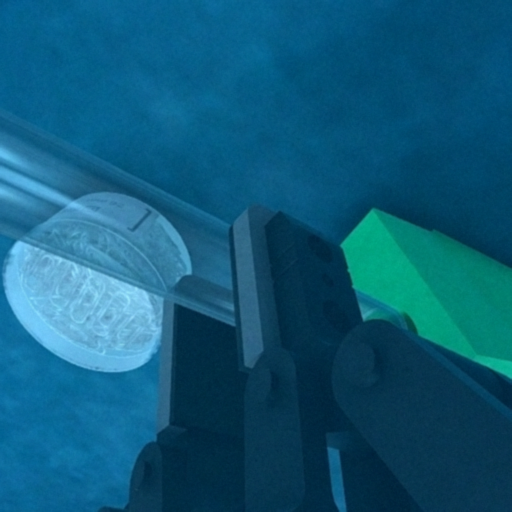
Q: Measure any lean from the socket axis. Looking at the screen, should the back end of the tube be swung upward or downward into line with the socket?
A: downward
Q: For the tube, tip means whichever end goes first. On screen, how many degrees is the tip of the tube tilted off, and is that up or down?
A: 10°, down
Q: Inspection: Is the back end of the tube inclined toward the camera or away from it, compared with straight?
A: The back end is inclined 6° away from the camera.
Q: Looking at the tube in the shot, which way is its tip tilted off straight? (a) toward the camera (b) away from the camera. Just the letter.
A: a
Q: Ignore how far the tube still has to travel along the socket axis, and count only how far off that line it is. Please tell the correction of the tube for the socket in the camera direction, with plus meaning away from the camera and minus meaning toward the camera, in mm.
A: -0.8 mm
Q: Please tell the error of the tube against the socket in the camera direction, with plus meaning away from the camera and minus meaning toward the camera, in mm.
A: +0.8 mm
